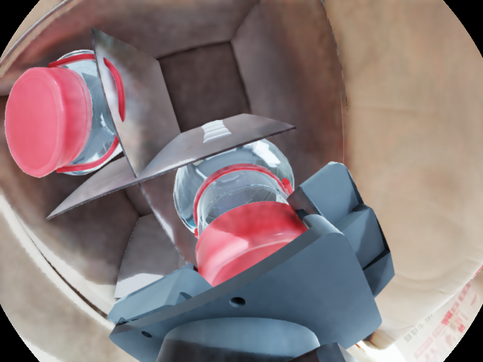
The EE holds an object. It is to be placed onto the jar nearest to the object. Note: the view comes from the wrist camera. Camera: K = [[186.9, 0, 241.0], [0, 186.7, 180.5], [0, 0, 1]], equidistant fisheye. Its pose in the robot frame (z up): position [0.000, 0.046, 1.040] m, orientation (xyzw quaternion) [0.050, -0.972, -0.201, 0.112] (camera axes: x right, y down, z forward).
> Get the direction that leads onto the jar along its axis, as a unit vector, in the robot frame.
[0.00, 0.00, -1.00]
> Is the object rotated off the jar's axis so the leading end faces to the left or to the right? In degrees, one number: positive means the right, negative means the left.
0
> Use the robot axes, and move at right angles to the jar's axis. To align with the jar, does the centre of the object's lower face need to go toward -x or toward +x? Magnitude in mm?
+x, 3 mm
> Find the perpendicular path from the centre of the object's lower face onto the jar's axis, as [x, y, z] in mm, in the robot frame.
[3.0, -10.0, 0.0]
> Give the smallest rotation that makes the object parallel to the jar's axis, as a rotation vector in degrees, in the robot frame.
[3, 2, 0]
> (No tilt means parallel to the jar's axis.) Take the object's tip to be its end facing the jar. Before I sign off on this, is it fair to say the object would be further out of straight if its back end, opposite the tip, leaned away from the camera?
Yes
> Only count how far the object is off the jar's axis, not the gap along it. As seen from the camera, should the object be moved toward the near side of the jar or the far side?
near
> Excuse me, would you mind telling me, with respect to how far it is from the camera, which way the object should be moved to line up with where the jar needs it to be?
Nearer the camera
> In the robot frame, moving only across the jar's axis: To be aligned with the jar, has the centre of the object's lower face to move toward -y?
Yes
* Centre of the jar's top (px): [249, 231]
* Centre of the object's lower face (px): [254, 249]
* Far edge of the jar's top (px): [260, 260]
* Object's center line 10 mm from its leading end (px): [257, 257]
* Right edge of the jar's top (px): [295, 213]
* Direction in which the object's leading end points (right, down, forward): [-0.22, -0.46, 0.86]
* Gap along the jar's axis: 15 mm
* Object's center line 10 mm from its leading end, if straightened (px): [257, 256]
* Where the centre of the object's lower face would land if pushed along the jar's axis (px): [250, 238]
